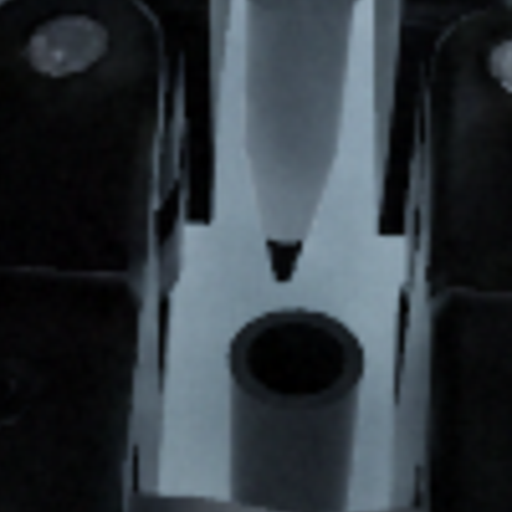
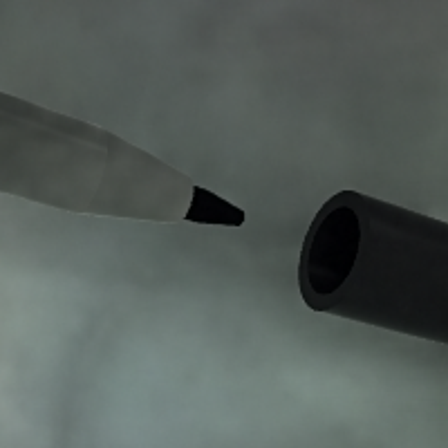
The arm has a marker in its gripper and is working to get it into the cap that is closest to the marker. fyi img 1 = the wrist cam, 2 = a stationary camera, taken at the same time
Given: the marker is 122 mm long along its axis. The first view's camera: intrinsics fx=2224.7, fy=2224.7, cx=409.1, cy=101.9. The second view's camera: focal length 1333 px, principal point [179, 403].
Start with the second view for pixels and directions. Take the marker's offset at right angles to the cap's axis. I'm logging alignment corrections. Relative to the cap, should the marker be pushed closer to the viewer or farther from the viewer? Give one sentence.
It should be pushed farther from the viewer.
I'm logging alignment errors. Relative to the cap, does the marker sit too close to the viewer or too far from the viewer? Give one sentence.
It sits too close to the viewer.
